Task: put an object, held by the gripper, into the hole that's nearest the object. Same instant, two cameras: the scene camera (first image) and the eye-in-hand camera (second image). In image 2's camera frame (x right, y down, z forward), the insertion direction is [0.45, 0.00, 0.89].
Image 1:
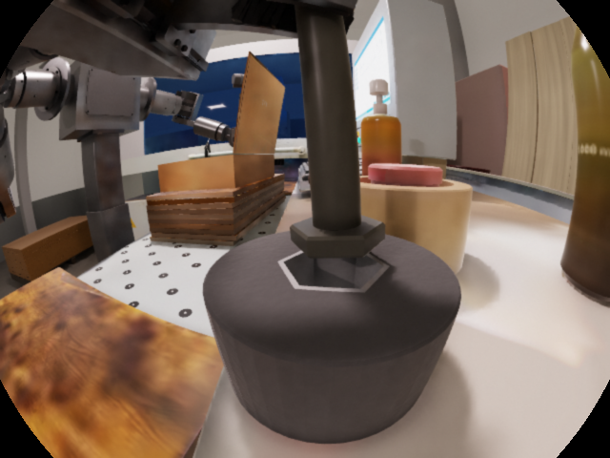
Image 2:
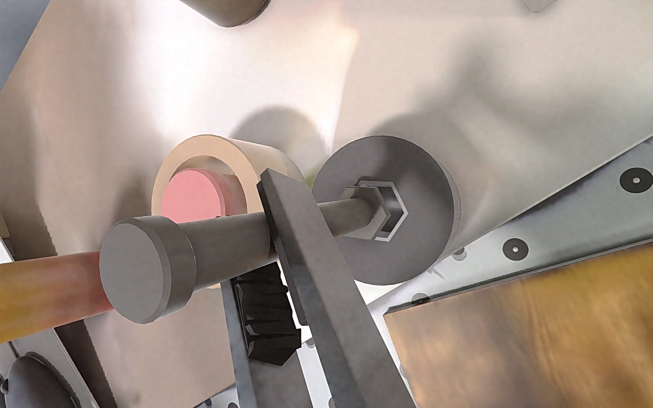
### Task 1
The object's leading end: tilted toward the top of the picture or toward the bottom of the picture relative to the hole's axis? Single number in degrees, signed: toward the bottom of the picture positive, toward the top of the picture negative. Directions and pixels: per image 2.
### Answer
-3
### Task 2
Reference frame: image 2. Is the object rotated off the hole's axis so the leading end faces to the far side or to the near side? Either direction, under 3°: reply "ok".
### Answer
ok
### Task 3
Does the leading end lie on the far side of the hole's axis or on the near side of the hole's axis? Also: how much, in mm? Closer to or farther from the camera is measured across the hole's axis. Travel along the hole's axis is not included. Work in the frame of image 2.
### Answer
Far side, 5 mm
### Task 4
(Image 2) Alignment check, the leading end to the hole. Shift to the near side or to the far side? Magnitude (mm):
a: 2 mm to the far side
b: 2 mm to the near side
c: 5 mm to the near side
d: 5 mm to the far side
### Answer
c
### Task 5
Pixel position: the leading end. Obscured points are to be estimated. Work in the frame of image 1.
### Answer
(337, 242)
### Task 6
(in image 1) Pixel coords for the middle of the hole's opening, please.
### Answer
(333, 264)
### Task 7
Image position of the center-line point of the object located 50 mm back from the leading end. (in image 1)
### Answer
(329, 98)
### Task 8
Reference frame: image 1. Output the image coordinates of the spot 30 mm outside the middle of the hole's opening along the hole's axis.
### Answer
(334, 176)
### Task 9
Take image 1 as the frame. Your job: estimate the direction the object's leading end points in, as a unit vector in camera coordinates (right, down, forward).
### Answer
[0.07, 0.96, 0.28]
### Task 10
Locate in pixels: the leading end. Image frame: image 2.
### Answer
(362, 212)
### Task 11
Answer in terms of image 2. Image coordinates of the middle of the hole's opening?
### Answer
(374, 210)
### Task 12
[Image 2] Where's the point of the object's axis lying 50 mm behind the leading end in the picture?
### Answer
(325, 220)
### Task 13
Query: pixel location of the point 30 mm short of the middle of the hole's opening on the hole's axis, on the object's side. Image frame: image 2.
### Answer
(355, 211)
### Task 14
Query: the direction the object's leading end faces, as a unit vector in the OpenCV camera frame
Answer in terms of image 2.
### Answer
[0.43, -0.05, 0.90]
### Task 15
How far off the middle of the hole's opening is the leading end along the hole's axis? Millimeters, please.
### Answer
7 mm
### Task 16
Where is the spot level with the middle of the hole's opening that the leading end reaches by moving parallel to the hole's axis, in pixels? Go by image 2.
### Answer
(366, 212)
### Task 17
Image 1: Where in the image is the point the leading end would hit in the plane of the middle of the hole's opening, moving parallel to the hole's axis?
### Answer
(337, 259)
